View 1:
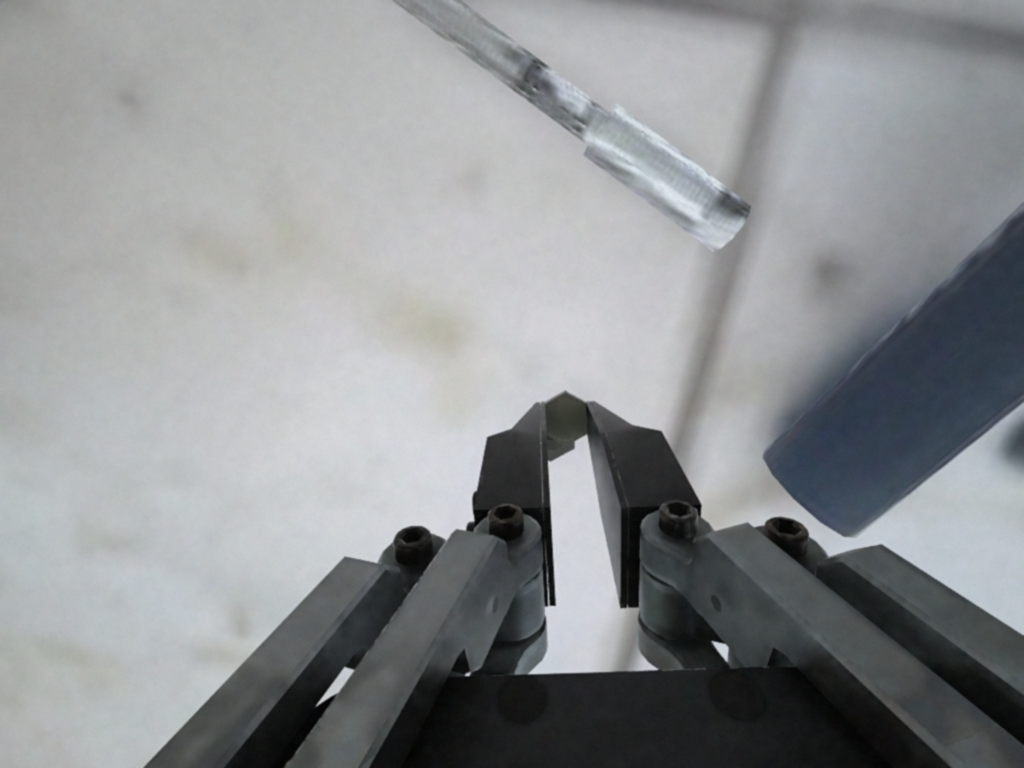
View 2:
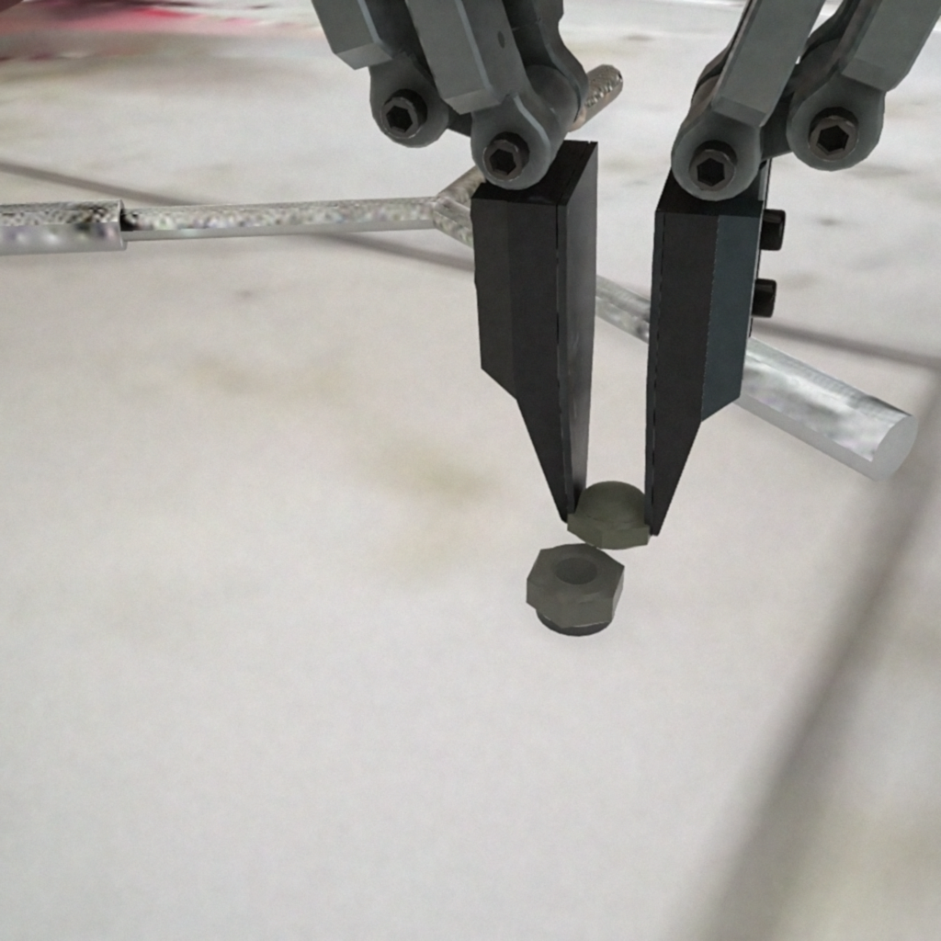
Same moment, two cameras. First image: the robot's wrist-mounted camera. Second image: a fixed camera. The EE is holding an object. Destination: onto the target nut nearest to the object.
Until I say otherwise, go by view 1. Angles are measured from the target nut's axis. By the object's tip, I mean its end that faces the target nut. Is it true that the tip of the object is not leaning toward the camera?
Yes
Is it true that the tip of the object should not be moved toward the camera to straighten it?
No
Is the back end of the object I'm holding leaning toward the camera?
Yes.
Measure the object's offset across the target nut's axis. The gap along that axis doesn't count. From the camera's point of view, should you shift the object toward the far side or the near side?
The far side
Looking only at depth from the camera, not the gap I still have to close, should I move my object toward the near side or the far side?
Toward the far side.
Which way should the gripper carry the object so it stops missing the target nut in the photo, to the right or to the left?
It should carry it to the left.
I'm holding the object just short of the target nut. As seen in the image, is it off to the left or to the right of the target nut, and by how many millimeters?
To the right, 5.0 mm
